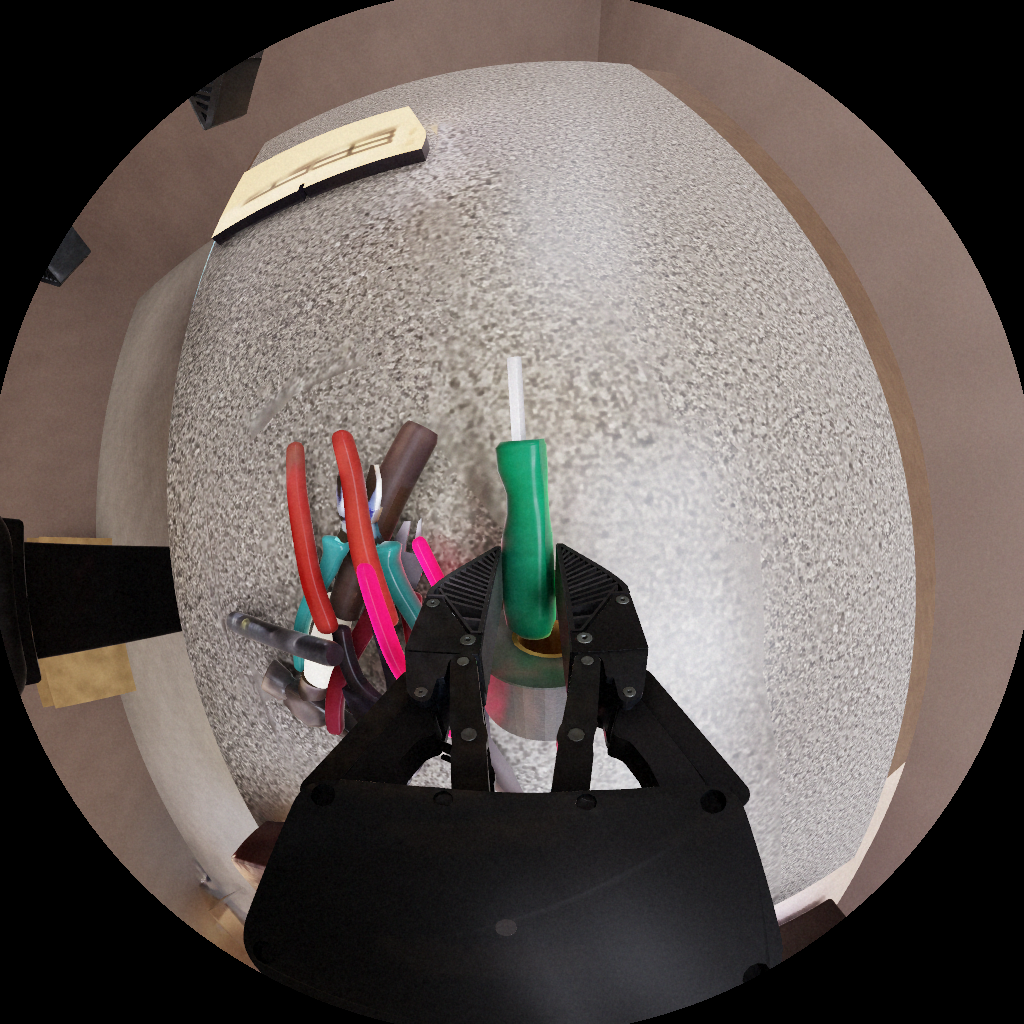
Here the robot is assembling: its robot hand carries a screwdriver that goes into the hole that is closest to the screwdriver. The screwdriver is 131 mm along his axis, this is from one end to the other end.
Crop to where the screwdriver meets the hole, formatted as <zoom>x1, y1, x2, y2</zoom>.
<zoom>370, 460, 660, 750</zoom>
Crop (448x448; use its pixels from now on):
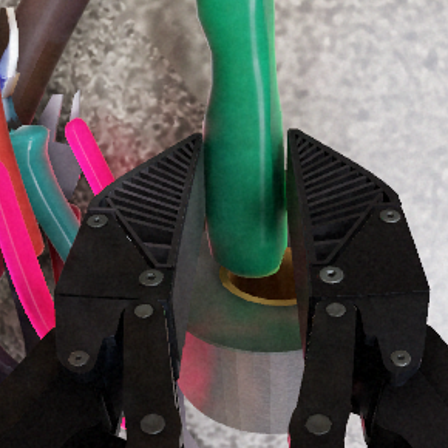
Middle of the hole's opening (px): (273, 273)
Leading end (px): (253, 269)
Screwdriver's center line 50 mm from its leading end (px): (244, 123)
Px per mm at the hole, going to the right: 3.1
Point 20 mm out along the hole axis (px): (272, 223)
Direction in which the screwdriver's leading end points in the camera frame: [0.07, 0.97, 0.22]
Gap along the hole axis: 2.1 mm
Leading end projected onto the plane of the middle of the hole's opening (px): (253, 274)
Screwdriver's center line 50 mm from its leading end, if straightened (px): (246, 128)
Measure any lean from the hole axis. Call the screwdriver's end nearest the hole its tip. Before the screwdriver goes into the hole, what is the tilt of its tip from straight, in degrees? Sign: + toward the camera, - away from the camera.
+5.6°
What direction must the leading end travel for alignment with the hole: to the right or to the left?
Right
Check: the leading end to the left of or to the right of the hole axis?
Left
